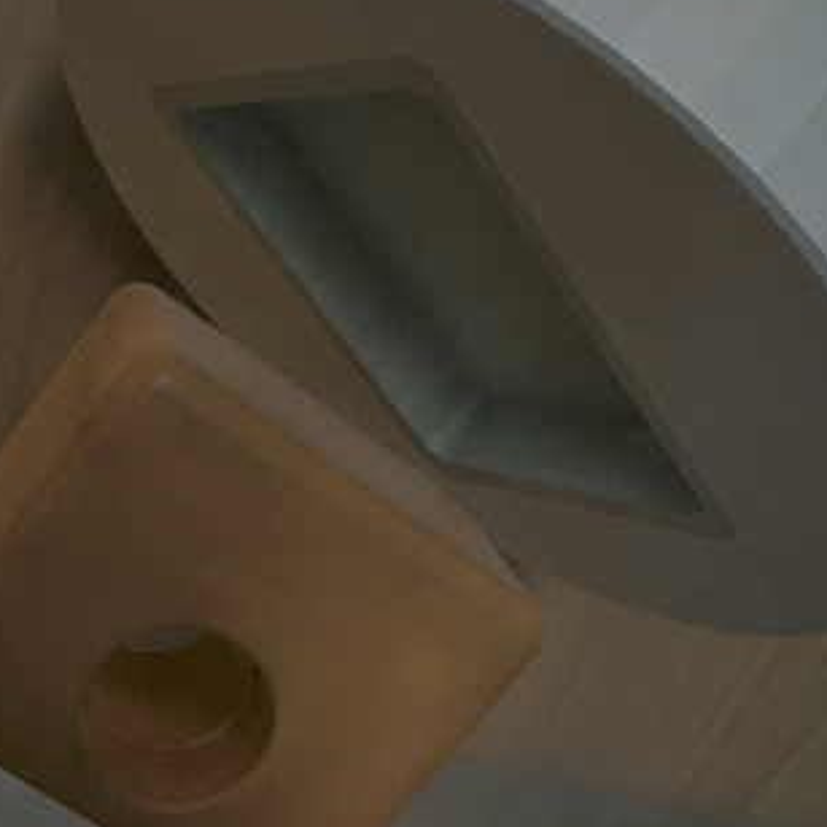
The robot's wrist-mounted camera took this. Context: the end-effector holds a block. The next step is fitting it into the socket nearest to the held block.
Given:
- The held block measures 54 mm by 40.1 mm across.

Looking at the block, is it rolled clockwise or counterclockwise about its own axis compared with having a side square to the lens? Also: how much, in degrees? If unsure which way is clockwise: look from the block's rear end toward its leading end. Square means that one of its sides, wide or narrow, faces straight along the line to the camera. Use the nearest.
19° clockwise
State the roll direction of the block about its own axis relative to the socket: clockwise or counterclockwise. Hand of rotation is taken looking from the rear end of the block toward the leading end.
counterclockwise
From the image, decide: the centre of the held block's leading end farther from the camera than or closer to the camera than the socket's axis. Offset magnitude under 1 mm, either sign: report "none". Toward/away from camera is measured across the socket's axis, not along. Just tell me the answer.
farther
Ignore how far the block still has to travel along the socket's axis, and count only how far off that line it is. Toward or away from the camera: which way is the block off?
Away from the camera
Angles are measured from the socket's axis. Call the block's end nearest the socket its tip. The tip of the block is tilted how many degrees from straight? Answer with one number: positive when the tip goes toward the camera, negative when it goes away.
+27°
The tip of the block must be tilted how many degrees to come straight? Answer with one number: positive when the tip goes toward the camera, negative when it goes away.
-27°
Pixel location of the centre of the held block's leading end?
(333, 435)
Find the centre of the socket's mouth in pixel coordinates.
(430, 307)
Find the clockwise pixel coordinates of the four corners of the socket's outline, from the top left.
(169, 110), (423, 85), (712, 519), (434, 458)
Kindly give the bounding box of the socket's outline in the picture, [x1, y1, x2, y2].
[169, 85, 712, 519]
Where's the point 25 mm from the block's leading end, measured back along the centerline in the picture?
(201, 604)
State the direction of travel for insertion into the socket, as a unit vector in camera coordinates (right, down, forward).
[0.65, -0.73, 0.23]
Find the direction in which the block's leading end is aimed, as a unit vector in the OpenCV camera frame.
[0.58, -0.78, -0.23]
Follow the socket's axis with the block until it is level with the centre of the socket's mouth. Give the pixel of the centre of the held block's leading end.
(414, 340)
